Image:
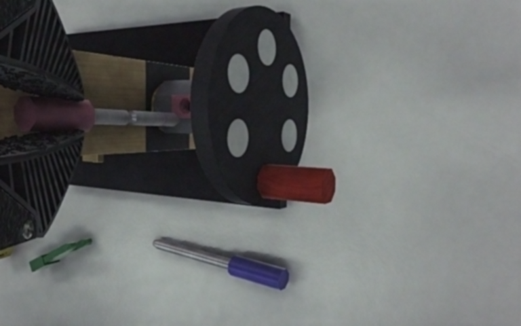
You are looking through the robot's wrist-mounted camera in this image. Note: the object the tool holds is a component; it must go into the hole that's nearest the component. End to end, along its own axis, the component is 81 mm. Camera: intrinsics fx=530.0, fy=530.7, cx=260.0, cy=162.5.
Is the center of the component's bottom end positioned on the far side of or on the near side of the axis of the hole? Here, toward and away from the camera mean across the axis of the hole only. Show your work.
Leading end at (177, 119), hole at (185, 106)
Gap along the axis ≈ 3.0 mm
Pushed straight in, it lands at (181, 119)
Its miss has a component of 3.1 px to the far side
Scale that way ≈ 1.64 px/mm
Offset = 3.1 / 1.64 = 1.9 mm
Answer: far side

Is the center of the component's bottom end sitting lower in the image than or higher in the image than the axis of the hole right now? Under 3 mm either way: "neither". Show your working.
Leading end at (177, 119), hole at (185, 106)
Gap along the axis ≈ 3.0 mm
Pushed straight in, it lands at (181, 119)
Its miss has a component of 13.4 px toward the bottom of the picture
Scale that way ≈ 2.12 px/mm
Offset = 13.4 / 2.12 = 6.3 mm
Answer: lower

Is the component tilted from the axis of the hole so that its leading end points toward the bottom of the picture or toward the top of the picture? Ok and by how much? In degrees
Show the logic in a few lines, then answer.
Leading end at (177, 119)
50 mm back along its center line: (95, 116)
If it were straight, that would be at (94, 118)
The difference has a component of 2.3 px toward the top of the picture
At about 2.57 px/mm, that's 2.3 / 2.57 = 0.9 mm
Its rear end leans asin(0.9 / 50) = 1° that way, so its leading end points toward the bottom of the picture
Answer: 1° down

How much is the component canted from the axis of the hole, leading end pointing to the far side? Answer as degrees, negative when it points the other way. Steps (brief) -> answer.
If it were straight, the component would be seen about 40° from end-on
It's seen about 40° from end-on
Its rear end leans 40 - 40 = 0°
Answer: 0
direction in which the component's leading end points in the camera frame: [0.51, -0.04, 0.86]
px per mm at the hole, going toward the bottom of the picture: 2.1
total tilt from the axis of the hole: 1°
